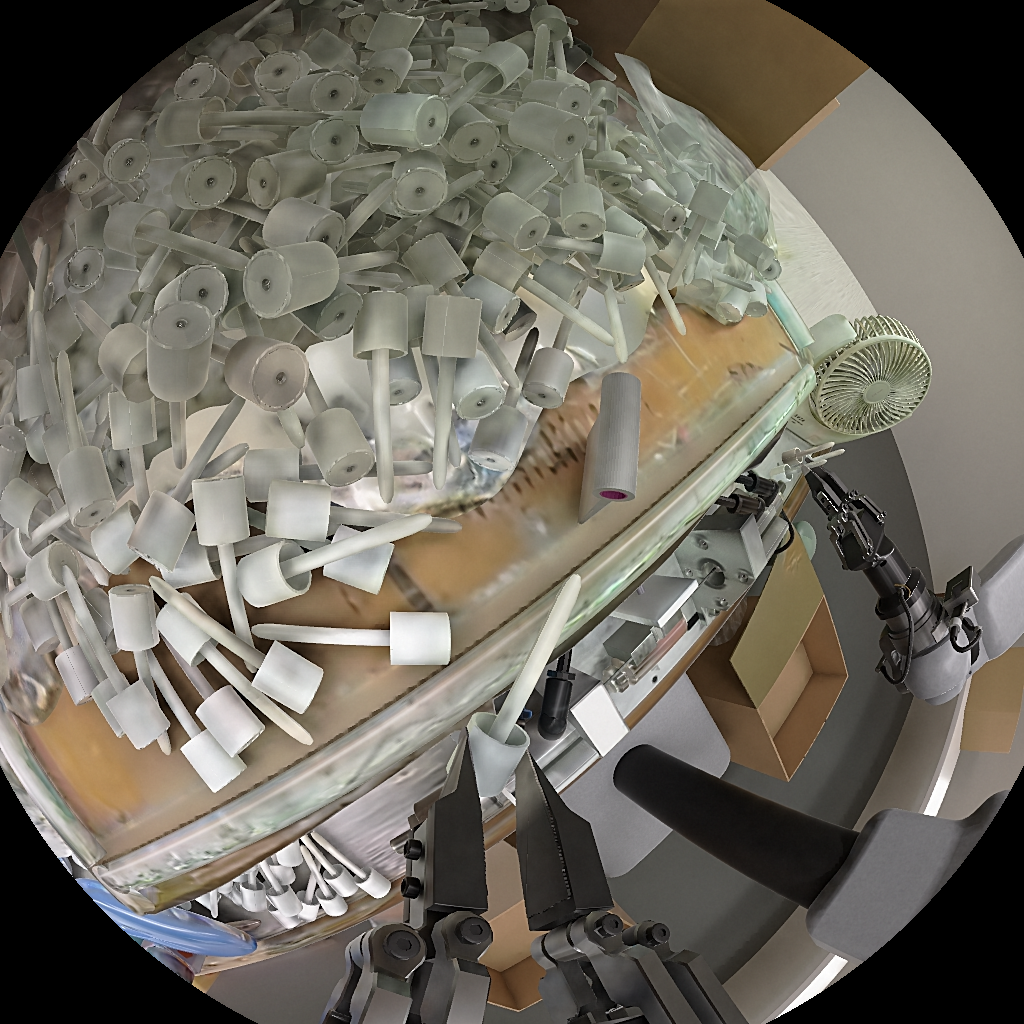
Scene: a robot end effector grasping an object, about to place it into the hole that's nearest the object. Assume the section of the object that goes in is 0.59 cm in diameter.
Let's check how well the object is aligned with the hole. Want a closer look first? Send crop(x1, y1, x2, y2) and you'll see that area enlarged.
crop(360, 450, 700, 790)
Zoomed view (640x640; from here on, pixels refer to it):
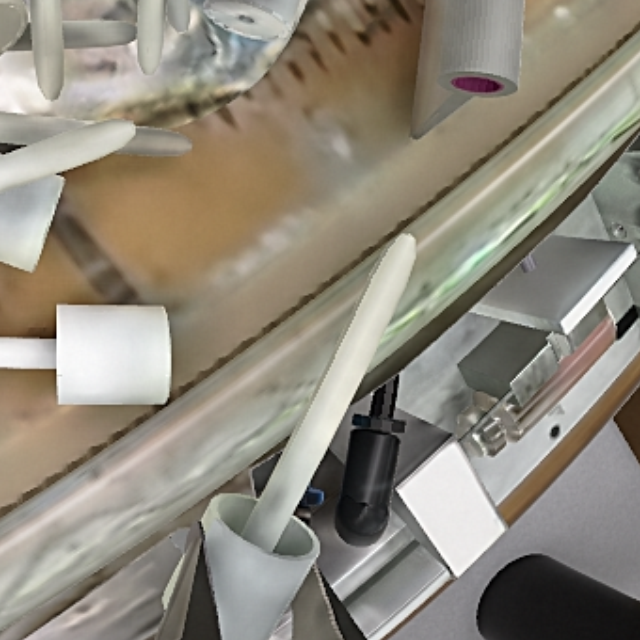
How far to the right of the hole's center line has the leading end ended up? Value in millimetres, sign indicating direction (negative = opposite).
-8
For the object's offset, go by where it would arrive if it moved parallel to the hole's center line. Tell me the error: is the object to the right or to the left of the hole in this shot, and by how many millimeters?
To the left, 8 millimeters
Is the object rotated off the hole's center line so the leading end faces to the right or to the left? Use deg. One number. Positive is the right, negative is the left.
17
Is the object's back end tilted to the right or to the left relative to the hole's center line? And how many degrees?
left, 17°
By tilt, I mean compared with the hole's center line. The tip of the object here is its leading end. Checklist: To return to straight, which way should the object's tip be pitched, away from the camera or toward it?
The tip should be pitched 5° away from the camera.
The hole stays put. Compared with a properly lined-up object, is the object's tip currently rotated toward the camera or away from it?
The tip is rotated 5° toward the camera.
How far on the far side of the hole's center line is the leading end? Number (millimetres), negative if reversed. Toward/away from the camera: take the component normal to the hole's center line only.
-10
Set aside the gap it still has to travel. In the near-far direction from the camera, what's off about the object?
It's too near the camera.
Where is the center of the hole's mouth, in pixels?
[477, 84]
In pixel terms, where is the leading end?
[409, 233]
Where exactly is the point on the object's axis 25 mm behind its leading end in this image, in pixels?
[340, 379]
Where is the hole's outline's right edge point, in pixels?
[500, 87]
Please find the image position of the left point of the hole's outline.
[454, 82]
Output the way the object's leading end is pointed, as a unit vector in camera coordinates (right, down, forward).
[0.42, -0.91, 0.08]
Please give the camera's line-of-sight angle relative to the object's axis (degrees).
90°
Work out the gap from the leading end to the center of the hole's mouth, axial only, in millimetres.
28 mm
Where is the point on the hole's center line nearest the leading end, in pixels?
[458, 245]
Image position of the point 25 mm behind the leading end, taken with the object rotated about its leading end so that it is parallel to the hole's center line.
[384, 395]
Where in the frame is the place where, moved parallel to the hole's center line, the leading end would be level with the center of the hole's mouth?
[431, 60]
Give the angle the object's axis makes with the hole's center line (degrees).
17°
